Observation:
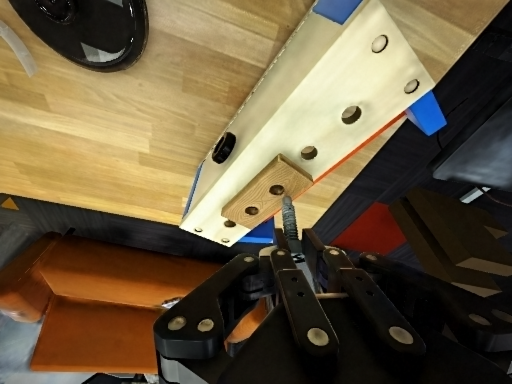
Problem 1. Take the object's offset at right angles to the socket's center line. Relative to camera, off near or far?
Far

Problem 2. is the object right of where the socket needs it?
yes

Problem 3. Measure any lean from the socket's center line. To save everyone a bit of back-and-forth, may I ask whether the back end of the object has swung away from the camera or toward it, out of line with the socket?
Away

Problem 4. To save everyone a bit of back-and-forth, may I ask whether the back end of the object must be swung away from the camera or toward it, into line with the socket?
Toward
